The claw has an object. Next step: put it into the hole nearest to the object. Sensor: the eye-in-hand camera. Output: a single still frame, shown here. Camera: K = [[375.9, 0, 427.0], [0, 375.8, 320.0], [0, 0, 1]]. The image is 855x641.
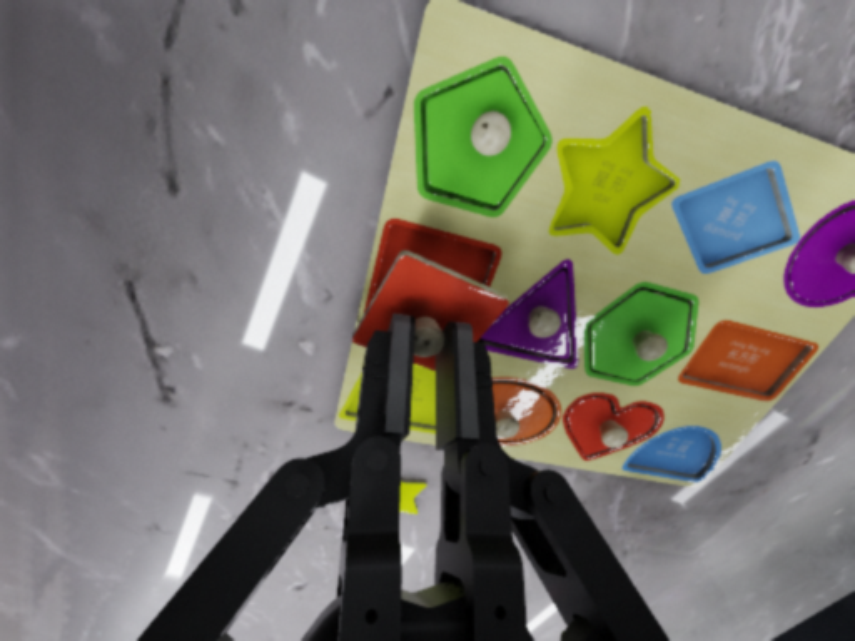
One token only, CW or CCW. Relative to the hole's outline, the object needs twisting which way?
CCW

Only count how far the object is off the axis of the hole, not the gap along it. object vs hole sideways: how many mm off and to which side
2.4 mm, left

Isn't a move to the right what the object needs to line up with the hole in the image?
Yes

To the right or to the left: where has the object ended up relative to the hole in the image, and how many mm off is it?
To the left, 2.4 mm

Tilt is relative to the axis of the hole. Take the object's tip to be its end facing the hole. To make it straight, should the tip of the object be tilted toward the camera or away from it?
The tip should be tilted 12.7° away from the camera.
